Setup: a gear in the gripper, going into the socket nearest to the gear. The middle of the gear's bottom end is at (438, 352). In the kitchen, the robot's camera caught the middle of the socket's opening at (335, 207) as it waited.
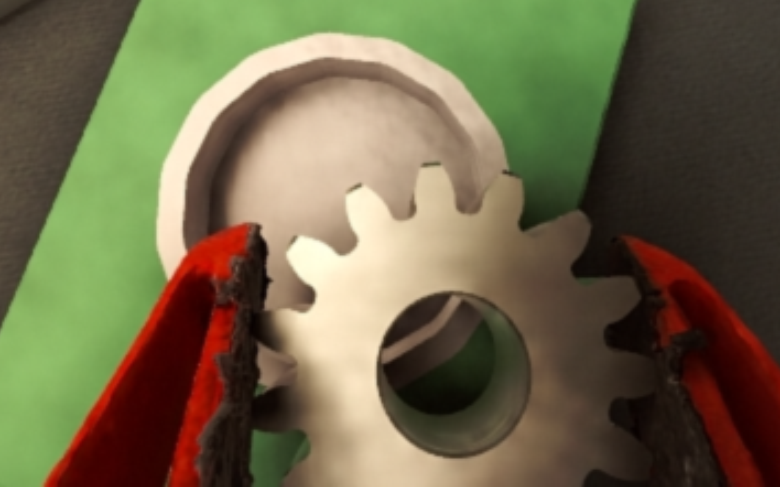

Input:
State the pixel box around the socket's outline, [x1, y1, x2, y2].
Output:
[184, 57, 490, 370]

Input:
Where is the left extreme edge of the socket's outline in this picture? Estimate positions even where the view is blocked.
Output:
(181, 207)

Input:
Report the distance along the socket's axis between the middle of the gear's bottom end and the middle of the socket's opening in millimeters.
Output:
Unclear when looking along the axis: about 2 to 14 mm. A side view would settle it.

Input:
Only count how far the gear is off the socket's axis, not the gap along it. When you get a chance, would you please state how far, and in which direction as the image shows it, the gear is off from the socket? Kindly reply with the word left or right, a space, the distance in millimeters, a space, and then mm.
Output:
right 14.1 mm

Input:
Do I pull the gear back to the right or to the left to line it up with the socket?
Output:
left

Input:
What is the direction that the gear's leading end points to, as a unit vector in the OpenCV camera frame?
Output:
[0.00, 0.29, 0.96]

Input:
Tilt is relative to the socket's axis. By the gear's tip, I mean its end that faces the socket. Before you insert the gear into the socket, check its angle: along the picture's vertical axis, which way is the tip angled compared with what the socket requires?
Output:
Down

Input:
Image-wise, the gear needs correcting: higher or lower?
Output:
Higher

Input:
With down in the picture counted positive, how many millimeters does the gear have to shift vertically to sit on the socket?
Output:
-18.8 mm

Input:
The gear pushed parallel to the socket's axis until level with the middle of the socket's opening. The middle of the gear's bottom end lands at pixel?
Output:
(436, 348)

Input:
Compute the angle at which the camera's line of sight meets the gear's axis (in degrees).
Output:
5.4 deg

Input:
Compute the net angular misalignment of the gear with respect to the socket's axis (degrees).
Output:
3.7 deg
